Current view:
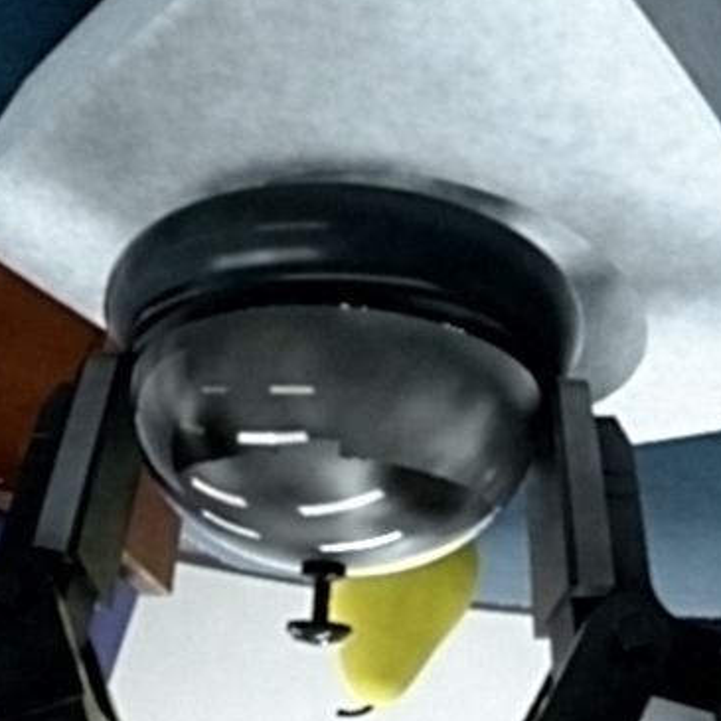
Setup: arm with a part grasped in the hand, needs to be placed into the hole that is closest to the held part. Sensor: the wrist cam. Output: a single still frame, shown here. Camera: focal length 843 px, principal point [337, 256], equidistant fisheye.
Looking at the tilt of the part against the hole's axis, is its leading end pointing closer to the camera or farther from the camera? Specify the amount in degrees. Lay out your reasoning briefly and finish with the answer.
If it were straight, the part would be seen about 62° from end-on
It's seen about 61° from end-on
Its rear end leans 62 - 61 = 1° closer to the camera, so its leading end points farther from the camera
=> 1° farther
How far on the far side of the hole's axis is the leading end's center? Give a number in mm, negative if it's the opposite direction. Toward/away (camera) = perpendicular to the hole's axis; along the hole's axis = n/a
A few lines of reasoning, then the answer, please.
Leading end at [341, 331], hole at [415, 323]
Gap along the axis ≈ 8.0 mm
Pushed straight in, it lands at [352, 293]
Its miss has a component of 13.1 px closer to the camera
Scale that way ≈ 2.78 px/mm
Offset = 13.1 / 2.78 = 4.7 mm
=> -4.7
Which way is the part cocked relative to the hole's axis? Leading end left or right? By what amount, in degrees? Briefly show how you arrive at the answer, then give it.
Leading end at [341, 331]
50 mm back along its center line: [318, 622]
If it were straight, that would be at [258, 613]
The difference has a component of 61.4 px right
At about 6.73 px/mm, that's 61.4 / 6.73 = 9.1 mm
Its rear end leans asin(9.1 / 50) = 10° that way, so its leading end points left
=> 10° left
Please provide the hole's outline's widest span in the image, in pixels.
459
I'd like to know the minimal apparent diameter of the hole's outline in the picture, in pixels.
236
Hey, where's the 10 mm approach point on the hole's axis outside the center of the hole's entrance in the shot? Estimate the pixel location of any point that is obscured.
[403, 371]
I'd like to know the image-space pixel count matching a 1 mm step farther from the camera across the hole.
2.7
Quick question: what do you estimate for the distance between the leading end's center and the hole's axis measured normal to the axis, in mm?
13.1
